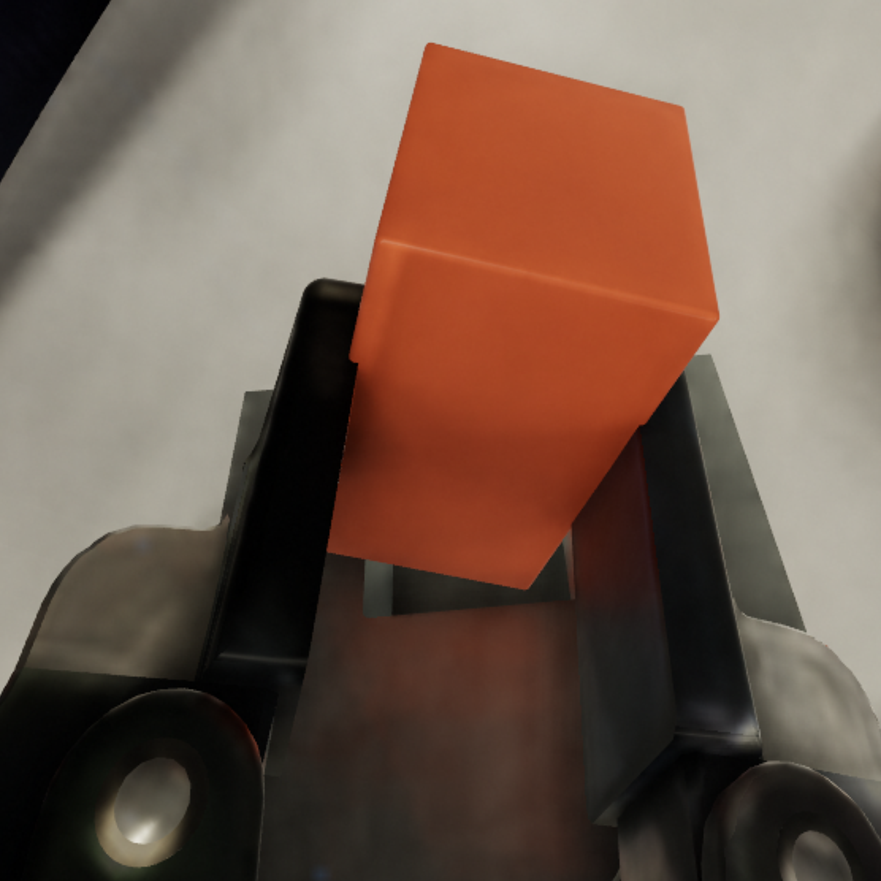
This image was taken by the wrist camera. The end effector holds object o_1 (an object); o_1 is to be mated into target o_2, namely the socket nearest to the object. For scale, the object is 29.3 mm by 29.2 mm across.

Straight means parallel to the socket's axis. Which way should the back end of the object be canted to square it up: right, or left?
It should be canted left.

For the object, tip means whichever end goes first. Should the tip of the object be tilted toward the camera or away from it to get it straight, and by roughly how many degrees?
Toward the camera, 5°

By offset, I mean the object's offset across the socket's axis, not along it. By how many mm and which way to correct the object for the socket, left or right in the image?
4.7 mm right

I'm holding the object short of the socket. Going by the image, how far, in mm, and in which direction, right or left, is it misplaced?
4.7 mm, left

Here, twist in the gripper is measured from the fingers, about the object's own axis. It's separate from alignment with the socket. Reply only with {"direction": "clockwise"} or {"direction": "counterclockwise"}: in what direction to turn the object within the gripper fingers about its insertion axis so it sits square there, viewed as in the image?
{"direction": "counterclockwise"}

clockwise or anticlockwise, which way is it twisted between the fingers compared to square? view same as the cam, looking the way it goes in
clockwise

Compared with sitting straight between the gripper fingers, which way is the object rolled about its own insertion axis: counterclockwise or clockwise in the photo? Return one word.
clockwise

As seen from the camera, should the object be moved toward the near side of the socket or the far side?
near

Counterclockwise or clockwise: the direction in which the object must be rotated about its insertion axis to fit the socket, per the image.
counterclockwise
